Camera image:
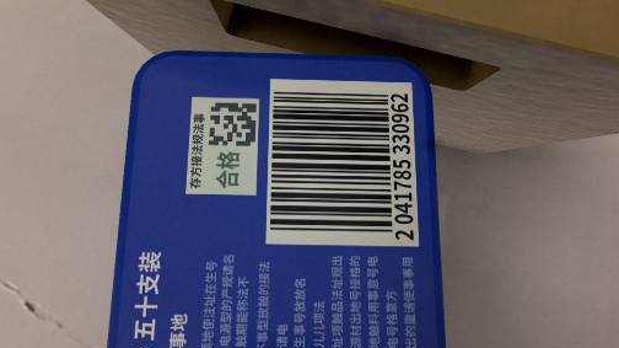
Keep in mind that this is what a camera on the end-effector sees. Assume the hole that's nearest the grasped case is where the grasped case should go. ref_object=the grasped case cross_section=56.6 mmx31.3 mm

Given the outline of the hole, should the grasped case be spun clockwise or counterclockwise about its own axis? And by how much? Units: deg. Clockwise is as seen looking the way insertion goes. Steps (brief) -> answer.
Across its leading end, its midline runs from (165, 80) to (400, 86)
Matched to the hole, that would run from (165, 81) to (400, 86)
So it's rolled about 1° clockwise
Answer: 1° counterclockwise
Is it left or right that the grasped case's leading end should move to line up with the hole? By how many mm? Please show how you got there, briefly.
Leading end at (283, 83), hole at (349, 49)
Gap along the axis ≈ 10.3 mm
Pushed straight in, it lands at (295, 36)
Its miss has a component of 56.2 px left
Scale that way ≈ 4.76 px/mm
Offset = 56.2 / 4.76 = 11.8 mm
Answer: 11.8 mm right
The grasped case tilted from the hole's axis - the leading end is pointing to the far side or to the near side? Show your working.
If it were straight, the grasped case would be seen about 82° from end-on
It's seen about 65° from end-on
Its rear end leans 82 - 65 = 17° to the near side, so its leading end points to the far side
Answer: Far side
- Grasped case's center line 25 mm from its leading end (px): (281, 198)
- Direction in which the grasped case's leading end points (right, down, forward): [0.01, -0.96, 0.29]
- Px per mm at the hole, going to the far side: 1.0
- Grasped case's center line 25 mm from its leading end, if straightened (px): (255, 199)
